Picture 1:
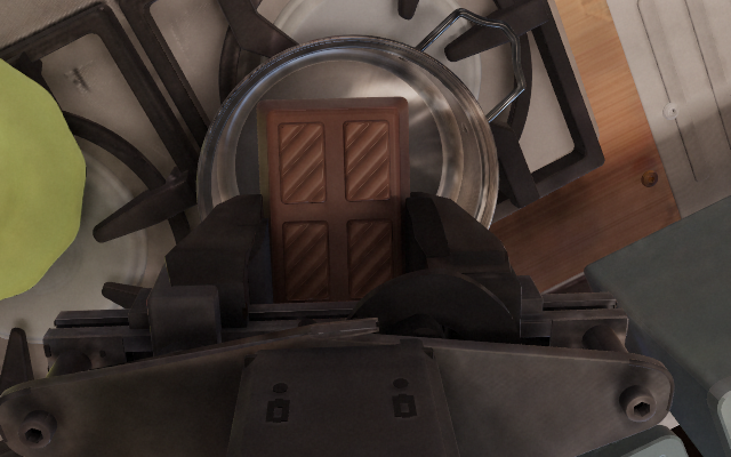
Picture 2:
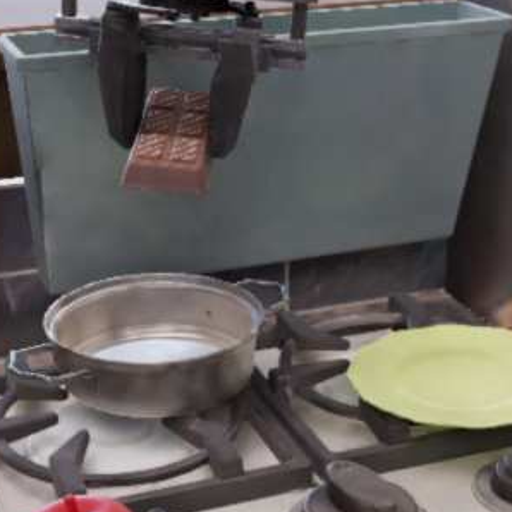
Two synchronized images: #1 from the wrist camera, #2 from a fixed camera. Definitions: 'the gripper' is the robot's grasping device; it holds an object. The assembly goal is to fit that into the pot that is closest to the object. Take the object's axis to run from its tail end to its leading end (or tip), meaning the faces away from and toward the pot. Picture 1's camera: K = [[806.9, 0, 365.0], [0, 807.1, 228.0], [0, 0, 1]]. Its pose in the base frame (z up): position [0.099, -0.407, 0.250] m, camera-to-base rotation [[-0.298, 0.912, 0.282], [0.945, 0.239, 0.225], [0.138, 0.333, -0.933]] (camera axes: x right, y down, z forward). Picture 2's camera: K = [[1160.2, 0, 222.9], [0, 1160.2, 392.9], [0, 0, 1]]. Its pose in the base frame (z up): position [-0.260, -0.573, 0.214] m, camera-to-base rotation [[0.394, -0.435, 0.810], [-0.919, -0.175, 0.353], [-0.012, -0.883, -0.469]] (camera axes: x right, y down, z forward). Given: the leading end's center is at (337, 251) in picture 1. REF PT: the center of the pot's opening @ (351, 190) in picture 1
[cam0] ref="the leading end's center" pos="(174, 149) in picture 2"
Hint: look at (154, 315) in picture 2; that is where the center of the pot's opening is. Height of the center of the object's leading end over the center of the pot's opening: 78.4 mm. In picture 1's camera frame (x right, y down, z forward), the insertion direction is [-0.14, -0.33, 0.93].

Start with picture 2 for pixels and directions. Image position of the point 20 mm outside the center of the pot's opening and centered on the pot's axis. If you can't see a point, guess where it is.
(152, 273)
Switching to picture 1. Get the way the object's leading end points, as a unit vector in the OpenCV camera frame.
[-0.04, -0.13, 0.99]
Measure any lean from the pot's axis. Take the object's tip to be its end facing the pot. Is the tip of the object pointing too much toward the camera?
No
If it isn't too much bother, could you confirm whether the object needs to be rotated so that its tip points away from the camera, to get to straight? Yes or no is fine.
No
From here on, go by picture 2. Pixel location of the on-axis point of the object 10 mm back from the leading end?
(175, 127)
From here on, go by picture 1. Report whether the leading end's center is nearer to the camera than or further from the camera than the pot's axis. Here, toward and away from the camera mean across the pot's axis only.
Nearer
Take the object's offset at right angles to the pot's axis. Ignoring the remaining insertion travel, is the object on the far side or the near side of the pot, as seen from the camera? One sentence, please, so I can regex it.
It is on the near side.
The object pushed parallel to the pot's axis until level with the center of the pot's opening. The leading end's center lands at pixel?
(311, 162)
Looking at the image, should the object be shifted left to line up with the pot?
No
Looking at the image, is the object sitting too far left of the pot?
Yes
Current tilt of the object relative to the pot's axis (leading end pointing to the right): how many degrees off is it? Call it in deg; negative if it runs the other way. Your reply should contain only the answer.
1
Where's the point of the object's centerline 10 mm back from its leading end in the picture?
(337, 258)
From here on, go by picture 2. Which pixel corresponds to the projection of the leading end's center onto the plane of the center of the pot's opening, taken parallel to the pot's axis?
(179, 325)
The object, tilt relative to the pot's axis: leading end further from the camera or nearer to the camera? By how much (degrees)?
Further, 13 deg
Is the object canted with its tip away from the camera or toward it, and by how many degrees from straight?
Tip away from the camera, 13°
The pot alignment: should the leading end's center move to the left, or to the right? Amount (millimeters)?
Left, 11 mm
